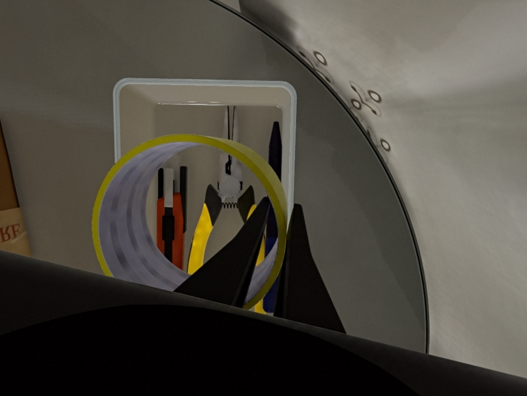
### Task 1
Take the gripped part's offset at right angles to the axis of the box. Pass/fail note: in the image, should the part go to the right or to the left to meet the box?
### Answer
To the left

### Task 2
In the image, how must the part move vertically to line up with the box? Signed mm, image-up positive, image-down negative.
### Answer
-9.8 mm

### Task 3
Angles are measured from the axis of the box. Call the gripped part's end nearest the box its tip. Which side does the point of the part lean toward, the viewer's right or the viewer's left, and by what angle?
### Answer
The viewer's right, 4.6°

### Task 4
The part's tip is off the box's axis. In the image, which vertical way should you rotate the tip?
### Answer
Down
